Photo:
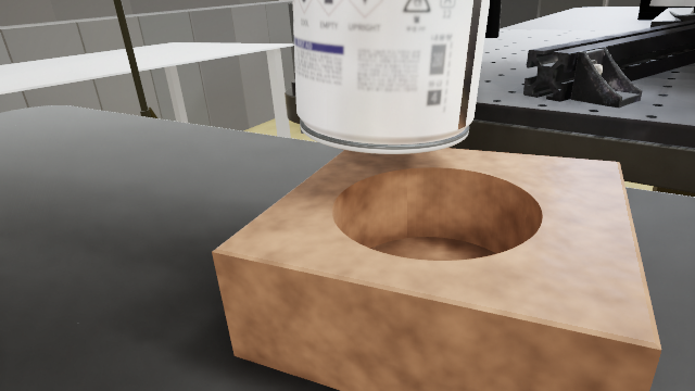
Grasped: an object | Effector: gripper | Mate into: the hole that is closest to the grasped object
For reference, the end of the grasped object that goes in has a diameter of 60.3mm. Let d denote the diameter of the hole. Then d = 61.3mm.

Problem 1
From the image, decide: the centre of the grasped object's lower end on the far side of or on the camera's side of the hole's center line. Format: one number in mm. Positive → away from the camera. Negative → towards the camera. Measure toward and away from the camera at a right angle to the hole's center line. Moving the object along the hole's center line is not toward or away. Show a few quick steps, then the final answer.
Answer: Bottom at (383, 126), hole at (433, 204)
Gap along the axis ≈ 16.2 mm
Pushed straight in, it lands at (384, 169)
Its miss has a component of 35.9 px away from the camera
Scale that way ≈ 1.2 px/mm
Offset = 35.9 / 1.2 = 29.9 mm
So: 29.9
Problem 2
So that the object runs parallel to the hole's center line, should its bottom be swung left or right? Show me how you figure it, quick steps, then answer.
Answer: Bottom at (383, 126)
30 mm back along its center line: (387, 36)
If it were straight, that would be at (380, 36)
The difference has a component of 7.0 px right
At about 3.1 px/mm, that's 7.0 / 3.1 = 2.3 mm
Its top leans asin(2.3 / 30) = 4° that way, so its bottom points left
So: Right
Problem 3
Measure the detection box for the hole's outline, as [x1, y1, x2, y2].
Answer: [332, 167, 542, 260]
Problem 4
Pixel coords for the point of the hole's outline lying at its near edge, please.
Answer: (440, 260)
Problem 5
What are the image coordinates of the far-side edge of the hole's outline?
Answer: (428, 167)
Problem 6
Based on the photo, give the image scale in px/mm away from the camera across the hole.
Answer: 1.5
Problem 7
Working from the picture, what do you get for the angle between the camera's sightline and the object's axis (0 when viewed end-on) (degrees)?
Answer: 73°
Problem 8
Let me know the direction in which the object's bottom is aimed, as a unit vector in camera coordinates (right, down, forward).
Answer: [-0.01, 0.90, 0.43]
